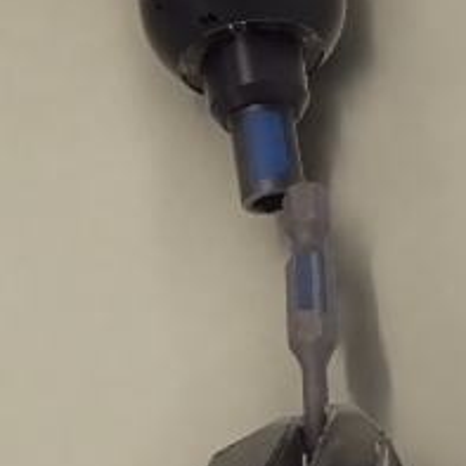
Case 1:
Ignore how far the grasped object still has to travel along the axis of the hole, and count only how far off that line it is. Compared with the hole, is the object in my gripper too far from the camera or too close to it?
It's too close to the camera.

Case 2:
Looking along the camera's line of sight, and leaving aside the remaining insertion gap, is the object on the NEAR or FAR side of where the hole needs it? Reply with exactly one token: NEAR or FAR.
NEAR

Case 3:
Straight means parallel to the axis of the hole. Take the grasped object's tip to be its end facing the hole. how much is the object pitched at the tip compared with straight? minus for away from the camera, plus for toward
-12°

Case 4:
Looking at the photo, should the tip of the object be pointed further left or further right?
It should be pointed further left.

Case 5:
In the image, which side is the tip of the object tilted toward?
Right

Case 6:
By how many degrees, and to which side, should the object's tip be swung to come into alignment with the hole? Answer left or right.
6 degrees, left

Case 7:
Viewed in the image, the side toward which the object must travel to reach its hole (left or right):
Left

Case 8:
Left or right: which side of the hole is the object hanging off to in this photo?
right
